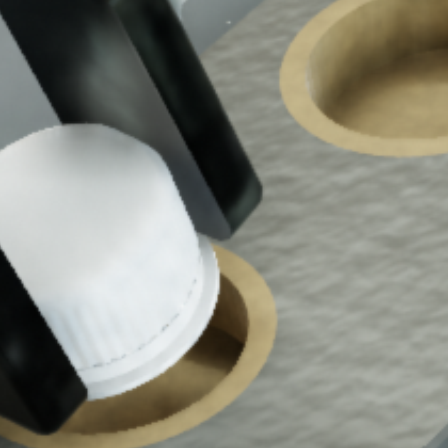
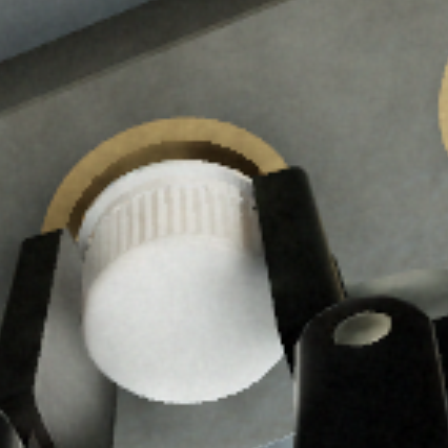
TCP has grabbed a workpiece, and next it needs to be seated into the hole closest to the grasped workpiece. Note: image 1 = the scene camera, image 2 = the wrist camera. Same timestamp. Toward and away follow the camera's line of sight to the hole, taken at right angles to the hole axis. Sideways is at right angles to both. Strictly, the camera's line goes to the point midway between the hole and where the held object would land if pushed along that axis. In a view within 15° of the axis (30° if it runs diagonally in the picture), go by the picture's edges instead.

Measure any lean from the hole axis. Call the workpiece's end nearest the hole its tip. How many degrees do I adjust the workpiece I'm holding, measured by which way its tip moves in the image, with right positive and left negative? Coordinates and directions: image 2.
-11°

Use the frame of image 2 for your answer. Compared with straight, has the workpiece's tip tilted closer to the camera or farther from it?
Closer to the camera.

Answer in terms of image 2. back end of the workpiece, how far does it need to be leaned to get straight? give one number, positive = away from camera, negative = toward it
-2°

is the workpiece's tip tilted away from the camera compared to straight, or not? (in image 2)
no

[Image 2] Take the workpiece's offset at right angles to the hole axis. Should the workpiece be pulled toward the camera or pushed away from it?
pushed

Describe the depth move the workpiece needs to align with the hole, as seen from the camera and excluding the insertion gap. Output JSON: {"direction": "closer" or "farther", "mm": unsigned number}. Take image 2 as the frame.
{"direction": "farther", "mm": 1}

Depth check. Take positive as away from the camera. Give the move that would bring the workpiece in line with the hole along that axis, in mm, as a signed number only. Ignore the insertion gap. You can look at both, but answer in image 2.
+1
